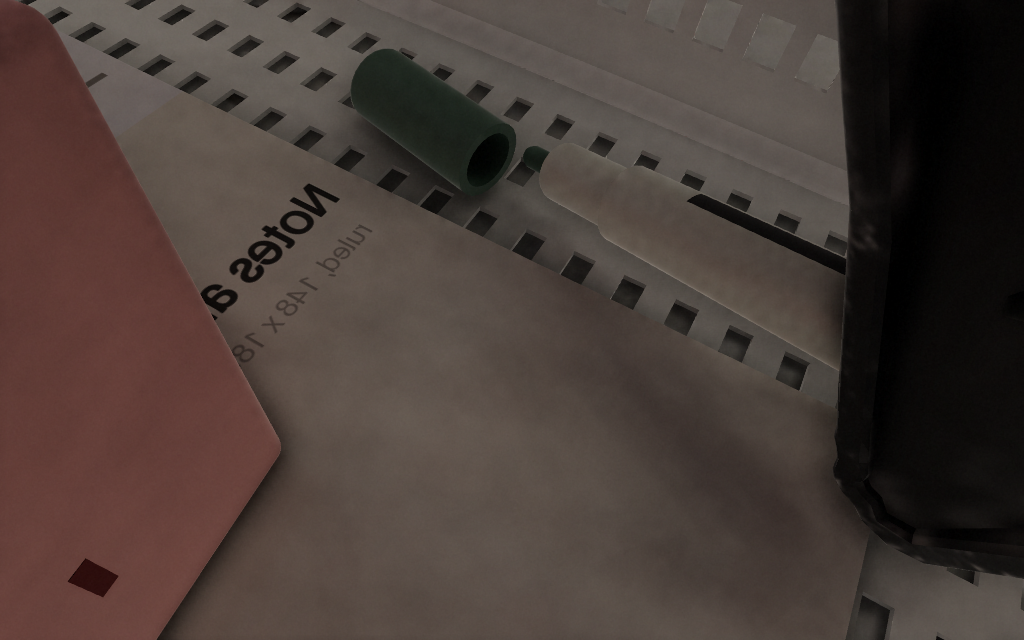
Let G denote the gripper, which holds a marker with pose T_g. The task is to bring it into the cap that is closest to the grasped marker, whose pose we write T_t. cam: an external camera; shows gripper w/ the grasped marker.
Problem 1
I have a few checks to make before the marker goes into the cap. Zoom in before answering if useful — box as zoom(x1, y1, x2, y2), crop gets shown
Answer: zoom(410, 30, 700, 320)
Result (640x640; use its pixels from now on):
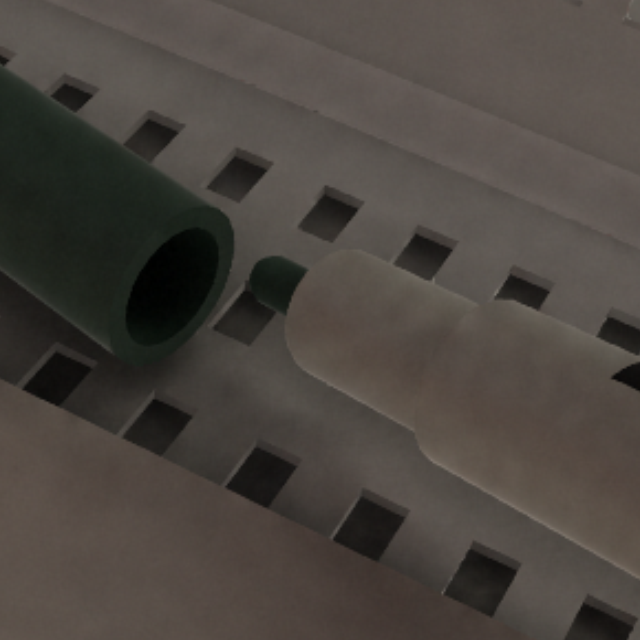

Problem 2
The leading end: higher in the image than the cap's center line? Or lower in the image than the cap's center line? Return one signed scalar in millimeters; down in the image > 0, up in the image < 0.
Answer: -4.7

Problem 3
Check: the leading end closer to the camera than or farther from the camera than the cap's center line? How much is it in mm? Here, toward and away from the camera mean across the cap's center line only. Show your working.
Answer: Leading end at (260, 274), cap at (173, 288)
Gap along the axis ≈ 3.2 mm
Pushed straight in, it lands at (230, 254)
Its miss has a component of 30.4 px farther from the camera
Scale that way ≈ 6.68 px/mm
Offset = 30.4 / 6.68 = 4.6 mm
So: 4.6 mm farther

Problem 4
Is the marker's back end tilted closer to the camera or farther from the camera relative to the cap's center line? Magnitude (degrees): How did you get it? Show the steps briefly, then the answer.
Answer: If it were straight, the marker would be seen about 61° from end-on
It's seen about 46° from end-on
Its back end leans 61 - 46 = 15° closer to the camera, so its leading end points farther from the camera
So: 15° closer
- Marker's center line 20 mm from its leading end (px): (442, 366)
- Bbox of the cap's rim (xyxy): [125, 227, 218, 345]
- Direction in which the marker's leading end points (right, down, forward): [-0.63, -0.48, 0.61]
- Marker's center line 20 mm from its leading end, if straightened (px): (456, 407)
